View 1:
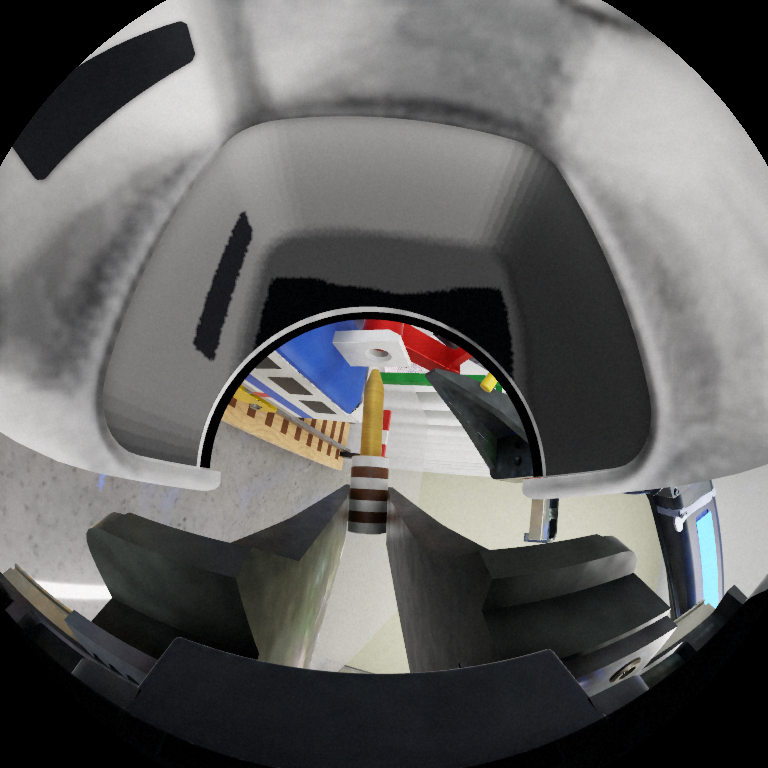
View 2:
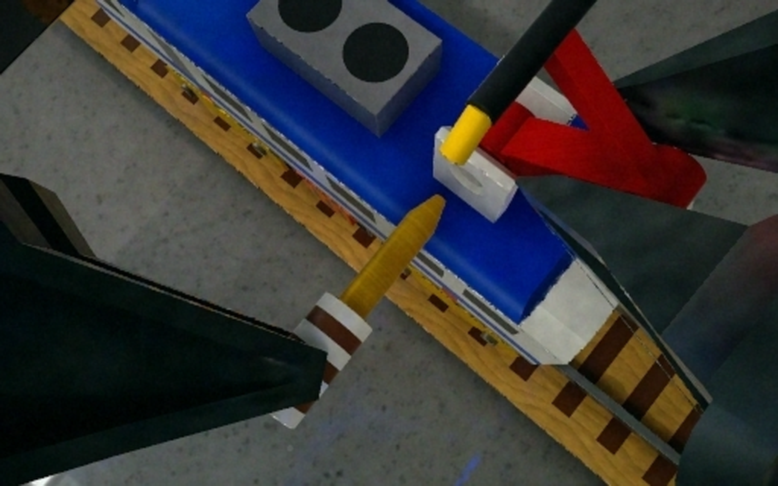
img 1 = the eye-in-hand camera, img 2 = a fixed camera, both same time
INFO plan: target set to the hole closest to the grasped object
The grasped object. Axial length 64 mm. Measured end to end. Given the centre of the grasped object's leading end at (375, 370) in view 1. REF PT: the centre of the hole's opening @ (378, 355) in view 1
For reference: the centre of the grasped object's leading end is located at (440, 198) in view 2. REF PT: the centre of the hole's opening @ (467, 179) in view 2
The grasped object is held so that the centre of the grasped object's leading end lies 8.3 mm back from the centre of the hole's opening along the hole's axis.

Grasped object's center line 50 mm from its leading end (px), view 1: (368, 496)
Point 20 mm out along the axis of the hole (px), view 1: (369, 398)
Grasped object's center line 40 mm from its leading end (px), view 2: (337, 325)
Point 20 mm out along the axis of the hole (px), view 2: (416, 239)
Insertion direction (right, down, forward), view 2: [0.65, -0.76, 0.10]
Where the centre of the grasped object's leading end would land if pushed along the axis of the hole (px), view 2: (462, 173)
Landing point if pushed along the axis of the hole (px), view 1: (379, 352)
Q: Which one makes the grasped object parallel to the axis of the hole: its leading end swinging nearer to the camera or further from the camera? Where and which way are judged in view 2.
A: Nearer
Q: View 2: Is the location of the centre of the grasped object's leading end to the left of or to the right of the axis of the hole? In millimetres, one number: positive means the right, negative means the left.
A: -2.0
